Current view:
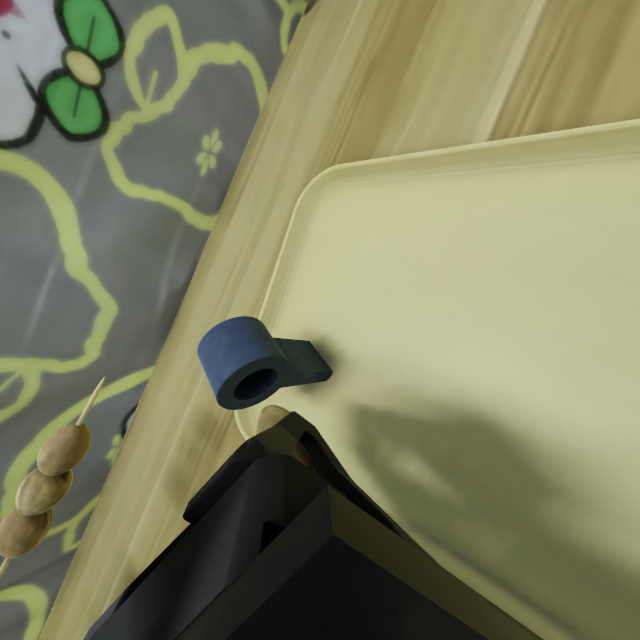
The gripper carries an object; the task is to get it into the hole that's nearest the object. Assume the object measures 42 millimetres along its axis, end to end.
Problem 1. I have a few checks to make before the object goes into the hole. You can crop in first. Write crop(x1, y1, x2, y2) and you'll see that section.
crop(190, 310, 310, 430)
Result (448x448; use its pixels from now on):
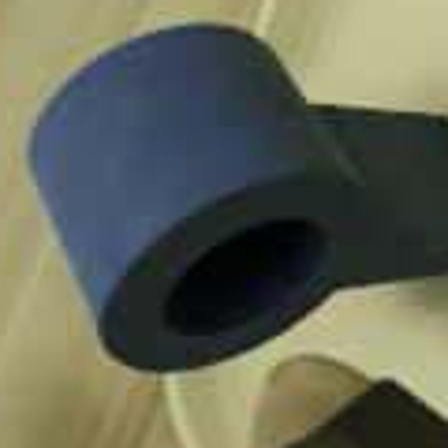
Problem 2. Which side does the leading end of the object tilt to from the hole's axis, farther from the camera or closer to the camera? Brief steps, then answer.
If it were straight, the object would be seen about 64° from end-on
It's seen about 68° from end-on
Its rear end leans 68 - 64 = 4° farther from the camera, so its leading end points closer to the camera
Answer: closer
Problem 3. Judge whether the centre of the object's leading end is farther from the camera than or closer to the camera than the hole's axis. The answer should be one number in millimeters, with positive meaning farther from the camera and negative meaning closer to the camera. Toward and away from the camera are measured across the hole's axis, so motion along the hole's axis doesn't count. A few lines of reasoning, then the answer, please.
Leading end at (284, 362), hole at (246, 277)
Gap along the axis ≈ 16.6 mm
Pushed straight in, it lands at (232, 265)
Its miss has a component of 16.7 px closer to the camera
Scale that way ≈ 3.74 px/mm
Offset = 16.7 / 3.74 = 4.5 mm
Answer: -4.5
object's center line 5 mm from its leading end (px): (300, 395)
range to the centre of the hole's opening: 16.1 cm
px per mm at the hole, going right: 7.4
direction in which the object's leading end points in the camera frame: [-0.51, -0.69, 0.51]
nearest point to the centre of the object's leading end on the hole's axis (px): (297, 372)
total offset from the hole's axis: 4.6 mm
